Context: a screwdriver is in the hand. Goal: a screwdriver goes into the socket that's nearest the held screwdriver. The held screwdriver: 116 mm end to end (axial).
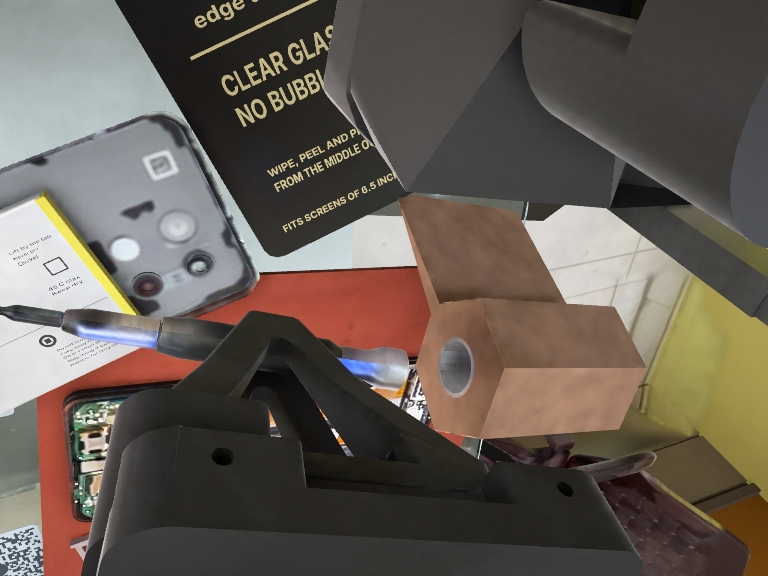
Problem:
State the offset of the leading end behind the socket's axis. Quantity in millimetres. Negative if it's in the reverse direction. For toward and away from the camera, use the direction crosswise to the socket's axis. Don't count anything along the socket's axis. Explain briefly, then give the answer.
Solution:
Leading end at (400, 370), socket at (455, 367)
Gap along the axis ≈ 21.1 mm
Pushed straight in, it lands at (459, 369)
Its miss has a component of 4.0 px toward the viewer
Scale that way ≈ 1.89 px/mm
Offset = 4.0 / 1.89 = 2.1 mm
Answer: -2.1
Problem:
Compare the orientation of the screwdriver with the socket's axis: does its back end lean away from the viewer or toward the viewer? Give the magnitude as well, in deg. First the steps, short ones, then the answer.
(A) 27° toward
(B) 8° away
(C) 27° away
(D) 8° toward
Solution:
If it were straight, the screwdriver would be seen about 59° from end-on
It's seen about 67° from end-on
Its back end leans 67 - 59 = 8° away from the viewer, so its leading end points toward the viewer
Answer: B
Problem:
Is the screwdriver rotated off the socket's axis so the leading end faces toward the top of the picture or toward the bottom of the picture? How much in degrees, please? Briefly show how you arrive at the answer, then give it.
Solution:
Leading end at (400, 370)
50 mm back along its center line: (228, 344)
If it were straight, that would be at (231, 371)
The difference has a component of 26.5 px toward the top of the picture
At about 3.88 px/mm, that's 26.5 / 3.88 = 6.8 mm
Its back end leans asin(6.8 / 50) = 8° that way, so its leading end points toward the bottom of the picture
Answer: down, 8°
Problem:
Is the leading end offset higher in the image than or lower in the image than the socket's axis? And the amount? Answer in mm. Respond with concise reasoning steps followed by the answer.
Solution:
Leading end at (400, 370), socket at (455, 367)
Gap along the axis ≈ 21.1 mm
Pushed straight in, it lands at (459, 369)
Its miss has a component of 2.9 px toward the bottom of the picture
Scale that way ≈ 3.24 px/mm
Offset = 2.9 / 3.24 = 0.9 mm
Answer: lower, 0.9 mm
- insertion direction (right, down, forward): [0.87, 0.06, 0.48]
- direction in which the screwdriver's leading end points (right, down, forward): [0.92, 0.18, 0.35]
